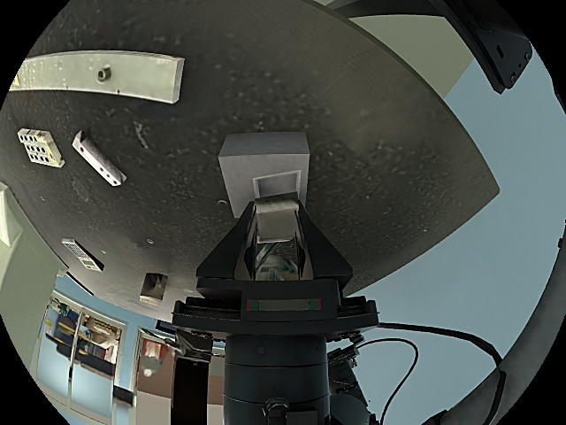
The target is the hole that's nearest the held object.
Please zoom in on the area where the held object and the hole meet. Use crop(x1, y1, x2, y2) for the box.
crop(200, 130, 320, 250)
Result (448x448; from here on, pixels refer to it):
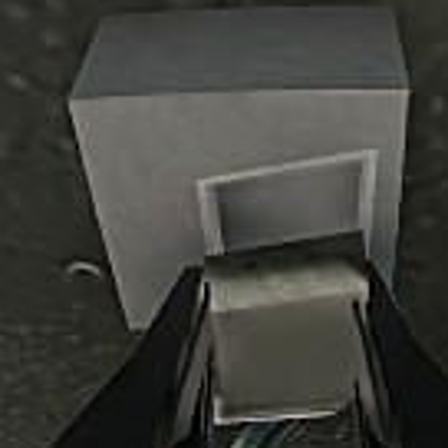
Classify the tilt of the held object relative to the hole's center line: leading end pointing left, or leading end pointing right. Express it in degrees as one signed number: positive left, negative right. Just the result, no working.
0.1
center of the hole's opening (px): (287, 229)
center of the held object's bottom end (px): (285, 296)
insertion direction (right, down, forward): [-0.01, -0.76, 0.65]
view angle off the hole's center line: 43.6 deg
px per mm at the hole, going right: 4.3
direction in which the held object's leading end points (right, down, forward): [-0.01, -0.76, 0.65]
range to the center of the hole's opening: 18.1 cm
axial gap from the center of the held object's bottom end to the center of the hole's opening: 18.8 mm
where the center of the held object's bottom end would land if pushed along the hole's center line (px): (286, 236)
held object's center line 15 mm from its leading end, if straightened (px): (284, 351)
